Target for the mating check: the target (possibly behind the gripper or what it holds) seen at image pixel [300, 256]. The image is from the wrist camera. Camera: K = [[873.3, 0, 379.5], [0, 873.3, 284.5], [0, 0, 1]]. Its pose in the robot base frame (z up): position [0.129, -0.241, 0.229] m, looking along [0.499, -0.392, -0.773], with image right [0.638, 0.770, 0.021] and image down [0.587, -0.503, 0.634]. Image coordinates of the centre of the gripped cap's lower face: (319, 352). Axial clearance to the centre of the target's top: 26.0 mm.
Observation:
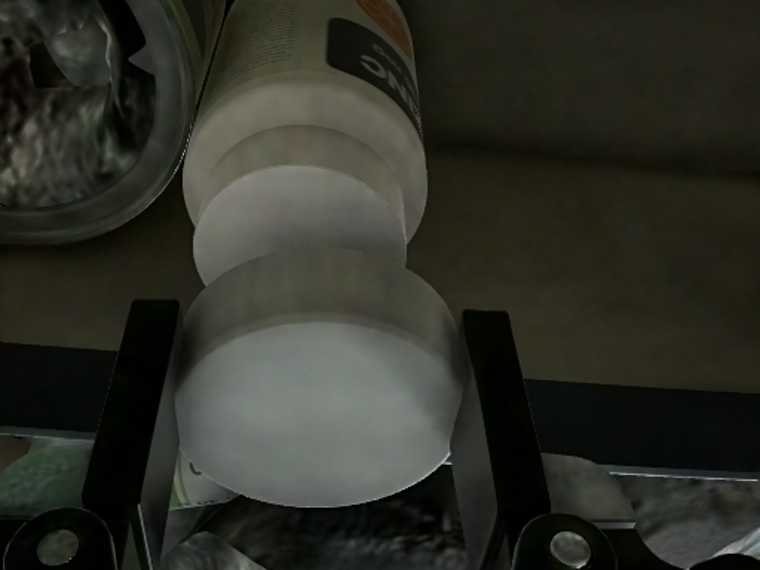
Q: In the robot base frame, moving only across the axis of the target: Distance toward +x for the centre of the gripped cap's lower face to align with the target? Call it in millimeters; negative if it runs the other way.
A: -3.5

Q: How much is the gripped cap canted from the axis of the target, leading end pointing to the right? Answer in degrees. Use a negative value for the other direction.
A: -1

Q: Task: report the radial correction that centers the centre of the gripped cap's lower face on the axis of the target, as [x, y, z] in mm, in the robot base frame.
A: [-3.5, -3.0, 0.0]

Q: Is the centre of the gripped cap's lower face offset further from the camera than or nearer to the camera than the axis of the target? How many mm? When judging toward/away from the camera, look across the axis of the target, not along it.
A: 0.3 mm further

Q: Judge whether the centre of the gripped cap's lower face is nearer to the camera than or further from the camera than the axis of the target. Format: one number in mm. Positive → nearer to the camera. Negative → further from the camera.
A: -0.3

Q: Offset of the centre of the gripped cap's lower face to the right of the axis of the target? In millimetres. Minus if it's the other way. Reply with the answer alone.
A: +4.6

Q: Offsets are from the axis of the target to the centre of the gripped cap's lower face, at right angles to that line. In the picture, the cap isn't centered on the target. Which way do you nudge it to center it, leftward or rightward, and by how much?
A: Leftward, 4.6 mm

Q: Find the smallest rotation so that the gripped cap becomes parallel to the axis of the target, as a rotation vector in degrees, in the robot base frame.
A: [-1, -3, 0]

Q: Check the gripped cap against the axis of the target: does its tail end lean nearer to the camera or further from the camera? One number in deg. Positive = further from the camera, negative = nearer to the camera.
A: +2

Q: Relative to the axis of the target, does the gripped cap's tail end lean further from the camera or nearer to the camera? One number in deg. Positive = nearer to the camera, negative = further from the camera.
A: -2

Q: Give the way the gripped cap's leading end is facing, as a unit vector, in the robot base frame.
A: [-0.04, 0.01, -1.00]

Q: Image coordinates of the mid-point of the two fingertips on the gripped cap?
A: (320, 336)

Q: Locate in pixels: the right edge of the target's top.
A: (407, 263)

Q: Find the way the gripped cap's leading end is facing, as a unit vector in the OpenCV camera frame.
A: [-0.04, -0.67, 0.74]

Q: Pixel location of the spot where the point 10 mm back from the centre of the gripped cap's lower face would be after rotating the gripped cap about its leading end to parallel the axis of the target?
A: (317, 395)

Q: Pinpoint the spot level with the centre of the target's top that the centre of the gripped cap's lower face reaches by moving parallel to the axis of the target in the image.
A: (324, 259)
